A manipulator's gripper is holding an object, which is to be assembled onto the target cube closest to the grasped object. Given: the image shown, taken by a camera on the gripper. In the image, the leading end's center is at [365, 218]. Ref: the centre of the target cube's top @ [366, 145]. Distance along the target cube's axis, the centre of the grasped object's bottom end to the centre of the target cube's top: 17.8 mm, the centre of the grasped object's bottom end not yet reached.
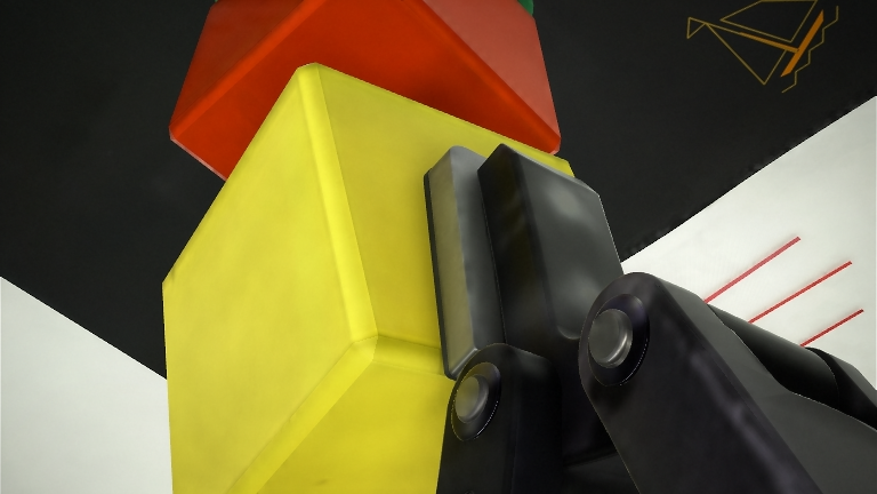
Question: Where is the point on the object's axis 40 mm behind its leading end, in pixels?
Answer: [417, 431]
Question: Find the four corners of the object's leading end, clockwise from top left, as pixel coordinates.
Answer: [302, 52], [571, 155], [409, 337], [159, 282]
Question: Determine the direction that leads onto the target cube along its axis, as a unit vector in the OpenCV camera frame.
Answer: [-0.02, -0.64, 0.77]
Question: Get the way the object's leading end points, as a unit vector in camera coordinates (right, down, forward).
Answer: [-0.22, -0.73, 0.65]
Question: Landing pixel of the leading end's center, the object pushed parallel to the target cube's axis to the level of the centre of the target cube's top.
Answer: [368, 156]
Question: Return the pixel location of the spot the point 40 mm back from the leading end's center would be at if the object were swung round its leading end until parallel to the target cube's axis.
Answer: [354, 409]
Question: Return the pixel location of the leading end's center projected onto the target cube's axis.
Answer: [362, 207]
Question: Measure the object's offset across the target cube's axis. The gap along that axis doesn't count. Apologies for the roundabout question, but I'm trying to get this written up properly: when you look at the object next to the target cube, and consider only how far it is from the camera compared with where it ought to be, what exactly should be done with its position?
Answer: Move it closer to the camera
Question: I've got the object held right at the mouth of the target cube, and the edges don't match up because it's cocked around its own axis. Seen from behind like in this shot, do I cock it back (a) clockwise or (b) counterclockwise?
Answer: a
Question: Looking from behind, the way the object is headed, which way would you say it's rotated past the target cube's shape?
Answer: Counterclockwise.
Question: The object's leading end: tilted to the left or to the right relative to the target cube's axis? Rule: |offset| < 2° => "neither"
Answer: Left
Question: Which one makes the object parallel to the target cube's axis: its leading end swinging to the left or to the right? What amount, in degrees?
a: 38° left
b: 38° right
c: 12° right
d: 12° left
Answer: c
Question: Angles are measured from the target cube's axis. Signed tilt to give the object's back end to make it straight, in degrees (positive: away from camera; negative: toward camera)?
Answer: -8°
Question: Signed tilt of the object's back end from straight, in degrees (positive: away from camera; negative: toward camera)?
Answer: +8°
